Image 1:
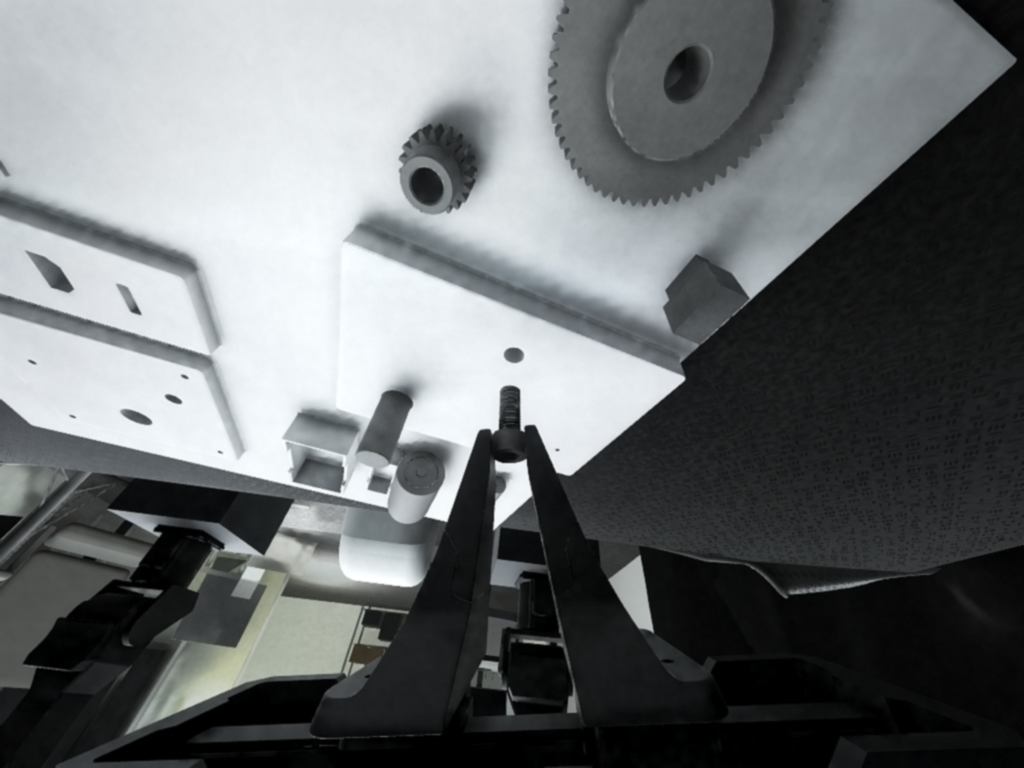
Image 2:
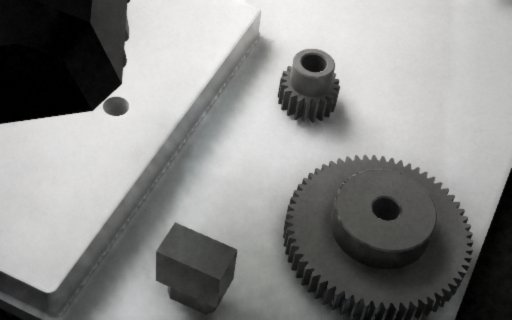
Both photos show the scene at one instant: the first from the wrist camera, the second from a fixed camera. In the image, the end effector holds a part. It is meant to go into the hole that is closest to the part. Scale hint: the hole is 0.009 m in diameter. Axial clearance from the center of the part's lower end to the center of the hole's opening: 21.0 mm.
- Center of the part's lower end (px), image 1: (510, 390)
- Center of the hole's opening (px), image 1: (514, 355)
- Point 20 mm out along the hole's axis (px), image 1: (510, 388)
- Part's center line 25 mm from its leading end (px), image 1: (509, 448)
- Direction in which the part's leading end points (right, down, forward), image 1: [0.01, -0.81, 0.59]
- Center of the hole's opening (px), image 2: (116, 106)
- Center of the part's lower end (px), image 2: (114, 63)
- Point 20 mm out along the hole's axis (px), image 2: (114, 65)
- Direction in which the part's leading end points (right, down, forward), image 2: [0.03, 0.59, 0.81]
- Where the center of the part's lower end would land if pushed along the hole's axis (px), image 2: (116, 106)
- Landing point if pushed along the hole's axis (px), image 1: (514, 355)
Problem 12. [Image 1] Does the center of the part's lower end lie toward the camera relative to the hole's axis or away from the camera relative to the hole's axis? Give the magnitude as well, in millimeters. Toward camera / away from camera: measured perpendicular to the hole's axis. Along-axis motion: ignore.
Toward, 0.1 mm
